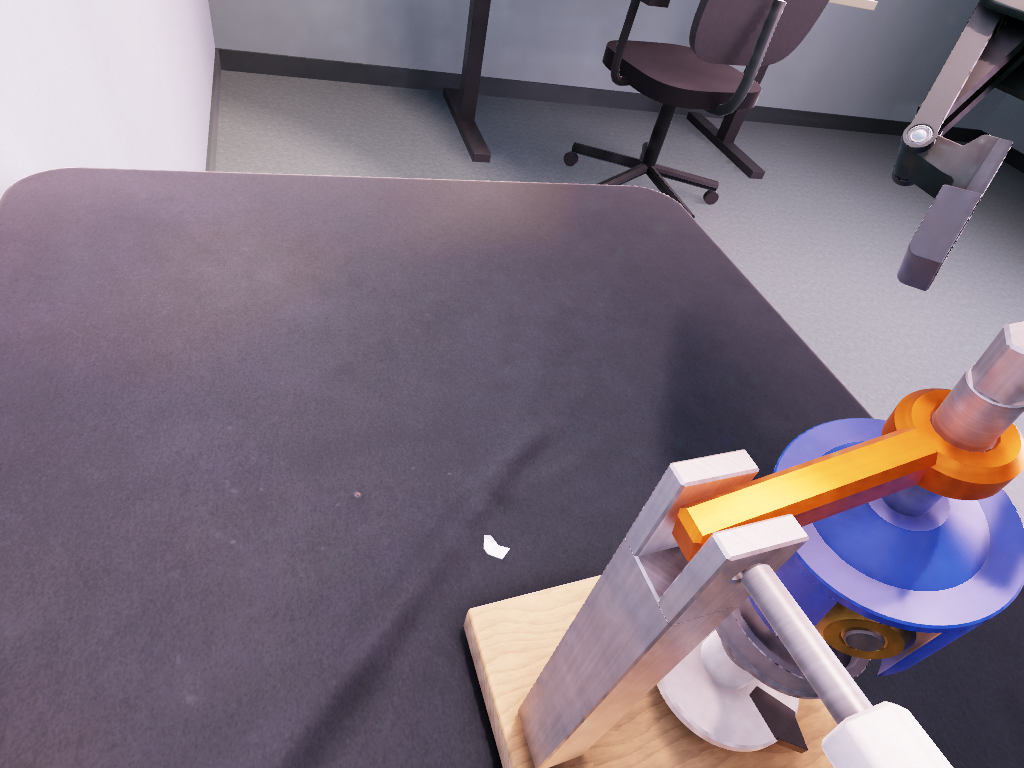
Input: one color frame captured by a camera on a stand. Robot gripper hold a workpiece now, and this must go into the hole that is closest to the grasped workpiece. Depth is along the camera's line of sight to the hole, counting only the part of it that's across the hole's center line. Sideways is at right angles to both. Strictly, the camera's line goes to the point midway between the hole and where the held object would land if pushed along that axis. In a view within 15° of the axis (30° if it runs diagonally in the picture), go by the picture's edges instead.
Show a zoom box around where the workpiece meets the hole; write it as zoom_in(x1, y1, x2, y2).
zoom_in(630, 480, 890, 740)
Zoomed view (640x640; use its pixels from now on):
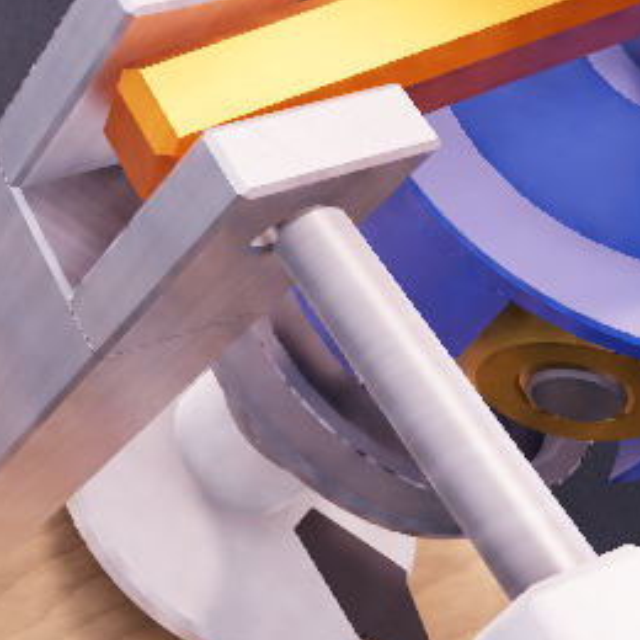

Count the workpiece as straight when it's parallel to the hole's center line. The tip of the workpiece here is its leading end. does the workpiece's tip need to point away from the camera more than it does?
no

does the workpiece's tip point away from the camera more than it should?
yes

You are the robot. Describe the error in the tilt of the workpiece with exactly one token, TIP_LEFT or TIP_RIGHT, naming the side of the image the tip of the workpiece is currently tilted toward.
TIP_LEFT

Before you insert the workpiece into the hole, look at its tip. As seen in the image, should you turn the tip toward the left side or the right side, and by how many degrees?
The right side, 3 degrees

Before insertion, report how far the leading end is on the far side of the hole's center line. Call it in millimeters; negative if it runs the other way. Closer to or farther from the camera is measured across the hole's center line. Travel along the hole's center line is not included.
-6.7

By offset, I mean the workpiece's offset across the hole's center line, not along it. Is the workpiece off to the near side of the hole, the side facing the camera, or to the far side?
near

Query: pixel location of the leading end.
(303, 223)

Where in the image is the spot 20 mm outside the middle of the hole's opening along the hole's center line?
(443, 482)

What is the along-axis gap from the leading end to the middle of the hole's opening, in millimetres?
1.8

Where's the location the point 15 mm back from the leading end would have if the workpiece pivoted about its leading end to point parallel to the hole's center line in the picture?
(425, 418)

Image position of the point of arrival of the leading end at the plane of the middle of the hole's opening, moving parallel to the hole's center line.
(289, 202)
